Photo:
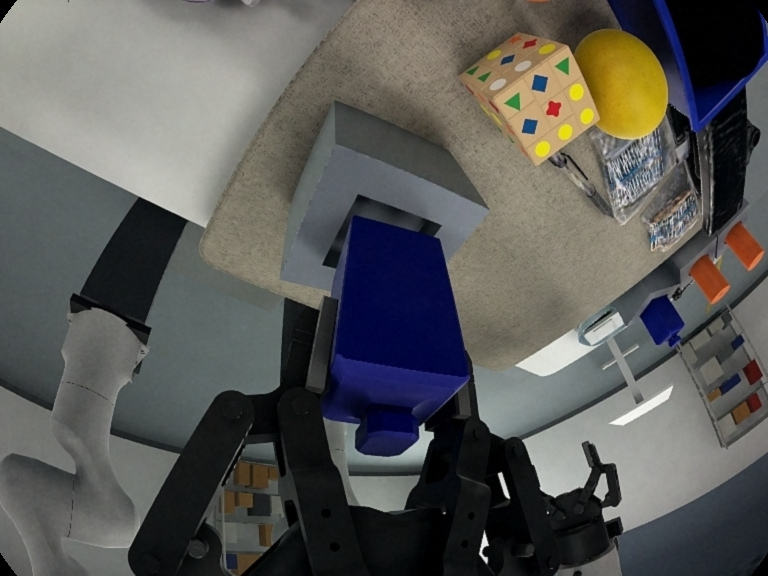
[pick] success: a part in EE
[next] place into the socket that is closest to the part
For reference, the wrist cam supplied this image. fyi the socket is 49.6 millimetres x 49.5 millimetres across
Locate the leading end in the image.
(383, 260)
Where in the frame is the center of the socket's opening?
(380, 244)
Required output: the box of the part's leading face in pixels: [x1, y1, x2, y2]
[332, 213, 441, 298]
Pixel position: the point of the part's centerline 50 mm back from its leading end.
(384, 338)
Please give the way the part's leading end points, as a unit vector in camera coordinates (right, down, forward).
[-0.01, -0.69, 0.73]
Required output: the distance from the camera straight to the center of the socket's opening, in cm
17.3 cm
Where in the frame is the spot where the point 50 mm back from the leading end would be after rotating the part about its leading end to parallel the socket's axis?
(400, 343)
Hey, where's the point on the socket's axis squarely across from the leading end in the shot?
(383, 259)
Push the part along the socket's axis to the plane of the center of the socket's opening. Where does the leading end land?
(380, 245)
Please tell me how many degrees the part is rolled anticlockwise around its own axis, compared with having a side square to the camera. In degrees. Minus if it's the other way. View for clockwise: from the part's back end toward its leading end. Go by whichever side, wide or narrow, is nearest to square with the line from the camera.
-19
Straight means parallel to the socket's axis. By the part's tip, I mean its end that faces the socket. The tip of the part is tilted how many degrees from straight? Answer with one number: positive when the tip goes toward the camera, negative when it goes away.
-6°
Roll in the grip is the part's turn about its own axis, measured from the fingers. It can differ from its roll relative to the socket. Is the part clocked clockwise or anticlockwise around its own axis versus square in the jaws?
Anticlockwise
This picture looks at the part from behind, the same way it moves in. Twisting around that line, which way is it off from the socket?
Counterclockwise.
